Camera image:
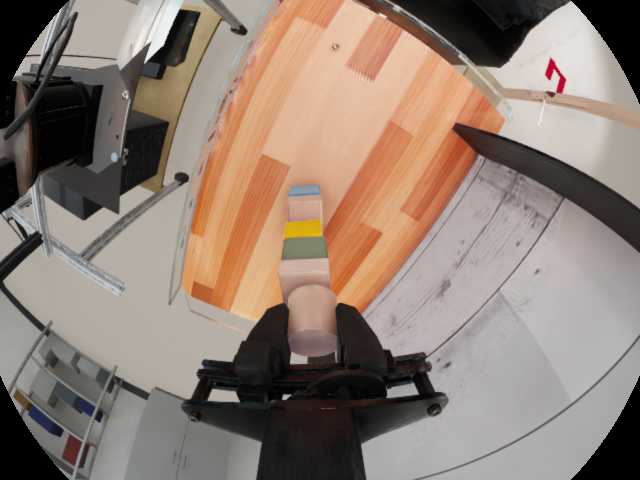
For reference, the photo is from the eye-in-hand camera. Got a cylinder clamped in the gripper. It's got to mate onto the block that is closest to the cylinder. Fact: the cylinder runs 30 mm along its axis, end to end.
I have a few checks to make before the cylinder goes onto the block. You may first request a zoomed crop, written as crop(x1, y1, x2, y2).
crop(270, 250, 380, 360)
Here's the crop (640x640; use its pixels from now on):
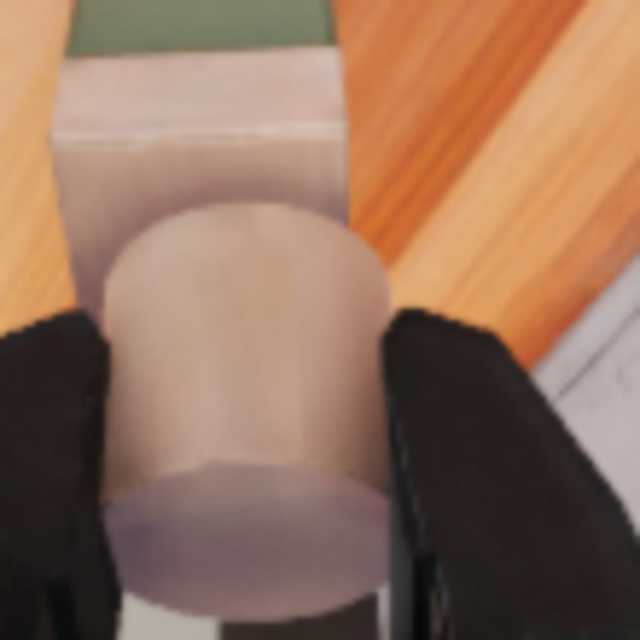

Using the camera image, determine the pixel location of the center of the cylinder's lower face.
(248, 297)

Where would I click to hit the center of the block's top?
(206, 246)

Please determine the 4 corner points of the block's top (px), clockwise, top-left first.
(43, 140), (350, 128), (352, 336), (82, 346)

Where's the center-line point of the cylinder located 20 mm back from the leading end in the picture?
(250, 459)

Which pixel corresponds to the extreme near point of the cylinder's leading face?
(250, 198)

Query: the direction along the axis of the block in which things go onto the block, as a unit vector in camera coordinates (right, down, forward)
[-0.03, -0.51, 0.86]

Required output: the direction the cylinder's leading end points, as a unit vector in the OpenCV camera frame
[-0.03, -0.57, 0.82]

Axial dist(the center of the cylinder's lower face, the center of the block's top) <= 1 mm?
No

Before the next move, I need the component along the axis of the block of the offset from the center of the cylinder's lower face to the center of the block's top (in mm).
4.6

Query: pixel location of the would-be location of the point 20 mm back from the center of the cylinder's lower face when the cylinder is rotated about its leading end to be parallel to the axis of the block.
(249, 449)

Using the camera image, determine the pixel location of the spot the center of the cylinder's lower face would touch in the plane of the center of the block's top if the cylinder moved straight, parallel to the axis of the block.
(247, 266)

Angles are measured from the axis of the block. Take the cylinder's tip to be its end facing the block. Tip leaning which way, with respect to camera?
Toward the camera.

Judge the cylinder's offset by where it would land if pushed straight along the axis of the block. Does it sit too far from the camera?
Yes.

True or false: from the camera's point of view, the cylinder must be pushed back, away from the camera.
False

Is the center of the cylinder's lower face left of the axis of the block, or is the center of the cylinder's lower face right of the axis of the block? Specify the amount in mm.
4.3 mm right

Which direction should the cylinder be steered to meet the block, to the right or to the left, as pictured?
It should be steered to the left.
